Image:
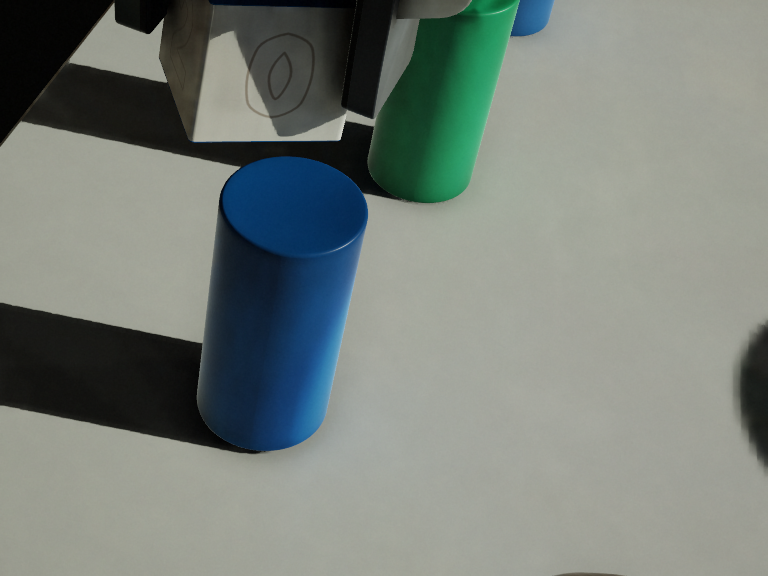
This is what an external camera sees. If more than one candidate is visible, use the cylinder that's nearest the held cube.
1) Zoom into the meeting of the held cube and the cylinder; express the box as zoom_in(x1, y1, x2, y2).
zoom_in(80, 0, 490, 410)
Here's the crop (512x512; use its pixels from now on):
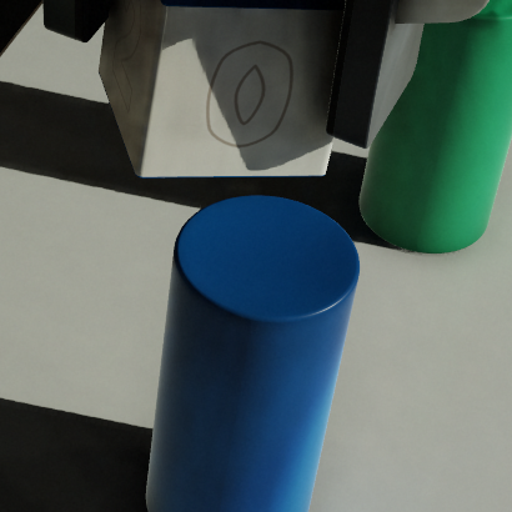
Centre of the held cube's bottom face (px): x=210, y=121
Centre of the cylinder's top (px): x=267, y=253
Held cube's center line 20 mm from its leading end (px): x=229, y=10
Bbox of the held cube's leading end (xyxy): [97, 68, 326, 178]
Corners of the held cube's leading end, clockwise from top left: x=97, y=68, x=278, y=71, x=326, y=176, x=133, y=178
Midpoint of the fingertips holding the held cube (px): x=228, y=61
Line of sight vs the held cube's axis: 57 deg
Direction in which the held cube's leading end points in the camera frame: [-0.20, 0.75, 0.63]
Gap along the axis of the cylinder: 1.5 cm
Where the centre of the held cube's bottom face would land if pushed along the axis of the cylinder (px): x=201, y=195
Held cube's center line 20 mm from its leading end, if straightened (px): x=221, y=14

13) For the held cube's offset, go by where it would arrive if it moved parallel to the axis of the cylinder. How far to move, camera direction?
12 mm toward the camera.

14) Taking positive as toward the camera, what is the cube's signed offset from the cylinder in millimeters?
-12 mm

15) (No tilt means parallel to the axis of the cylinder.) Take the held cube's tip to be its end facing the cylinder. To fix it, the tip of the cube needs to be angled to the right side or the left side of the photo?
It needs to be angled to the right side.

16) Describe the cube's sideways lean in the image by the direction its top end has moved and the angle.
Right, 3°

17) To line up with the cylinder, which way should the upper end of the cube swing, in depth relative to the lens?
Toward the lens
